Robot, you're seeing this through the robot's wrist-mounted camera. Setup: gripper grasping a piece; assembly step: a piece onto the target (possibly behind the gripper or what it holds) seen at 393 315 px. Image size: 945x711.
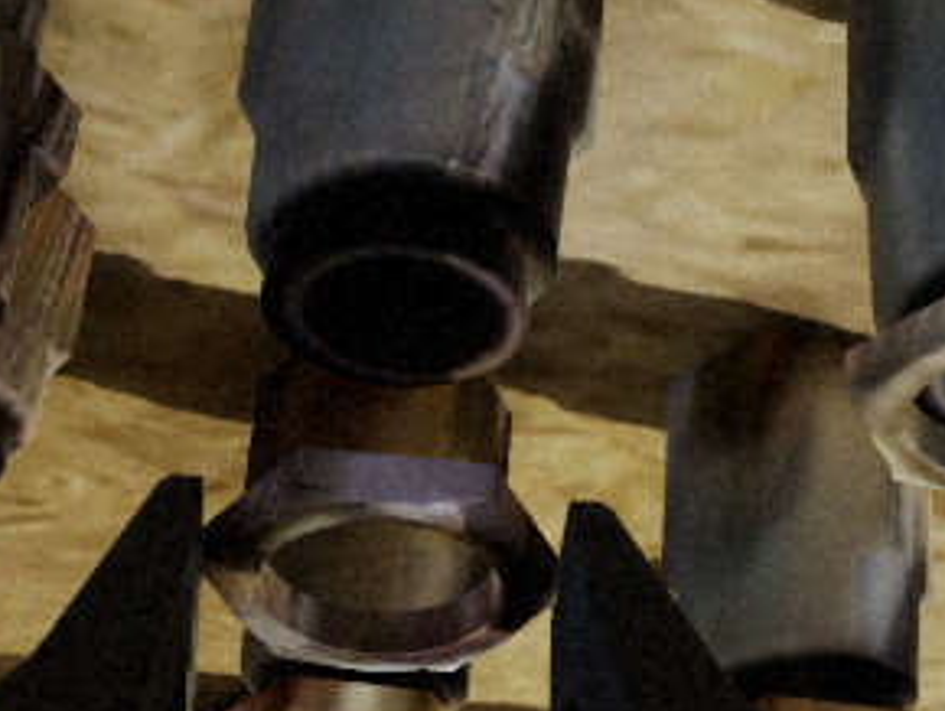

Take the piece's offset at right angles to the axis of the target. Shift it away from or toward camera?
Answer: Toward

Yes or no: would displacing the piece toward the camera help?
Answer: Yes

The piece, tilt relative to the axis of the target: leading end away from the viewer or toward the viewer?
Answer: away

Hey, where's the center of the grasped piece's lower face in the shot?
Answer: (381, 547)

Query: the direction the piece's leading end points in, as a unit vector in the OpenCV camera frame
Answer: [0.04, -0.80, 0.60]

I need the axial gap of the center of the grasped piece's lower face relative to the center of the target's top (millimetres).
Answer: 14.9

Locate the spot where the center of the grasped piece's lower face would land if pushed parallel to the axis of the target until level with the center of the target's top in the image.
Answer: (398, 388)

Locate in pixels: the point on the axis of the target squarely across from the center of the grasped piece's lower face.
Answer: (374, 478)
